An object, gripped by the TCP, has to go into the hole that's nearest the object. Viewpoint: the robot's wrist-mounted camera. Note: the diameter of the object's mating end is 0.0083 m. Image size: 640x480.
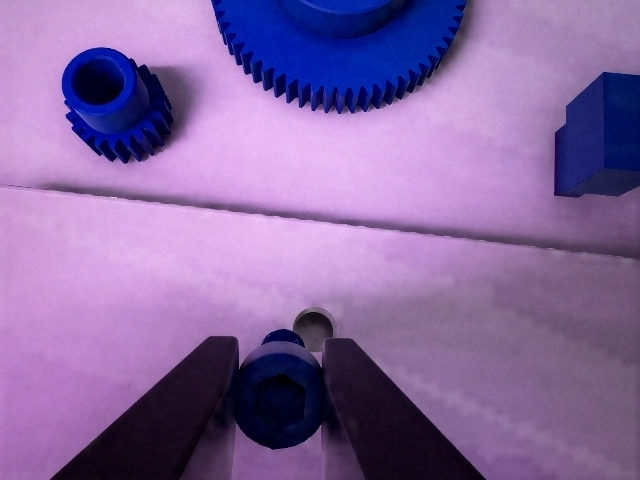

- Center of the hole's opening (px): [315, 329]
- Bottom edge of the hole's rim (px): [315, 351]
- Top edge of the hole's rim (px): [315, 307]
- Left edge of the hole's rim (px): [293, 329]
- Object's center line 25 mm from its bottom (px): [278, 392]
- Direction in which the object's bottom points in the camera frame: [-0.04, -0.03, 1.00]
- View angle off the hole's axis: 2.6°
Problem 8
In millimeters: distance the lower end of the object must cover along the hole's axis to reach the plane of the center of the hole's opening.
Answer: Unclear from nearly end-on: roughly 9 to 21 mm. A look from the side would settle it.
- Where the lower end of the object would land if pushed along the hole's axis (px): [284, 351]
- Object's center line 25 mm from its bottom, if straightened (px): [277, 351]
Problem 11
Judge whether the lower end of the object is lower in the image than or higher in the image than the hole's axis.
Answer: Lower
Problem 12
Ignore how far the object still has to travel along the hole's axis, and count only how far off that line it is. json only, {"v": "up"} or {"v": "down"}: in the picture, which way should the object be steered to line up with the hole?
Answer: {"v": "up"}
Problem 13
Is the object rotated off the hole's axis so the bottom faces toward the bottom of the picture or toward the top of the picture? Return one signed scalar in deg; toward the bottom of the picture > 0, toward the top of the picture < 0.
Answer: -12.9
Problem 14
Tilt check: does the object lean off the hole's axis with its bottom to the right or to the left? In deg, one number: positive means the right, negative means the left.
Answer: -0.5
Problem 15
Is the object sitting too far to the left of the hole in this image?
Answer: Yes
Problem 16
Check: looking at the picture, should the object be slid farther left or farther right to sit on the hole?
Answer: Farther right
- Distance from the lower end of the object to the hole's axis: 7.6 mm
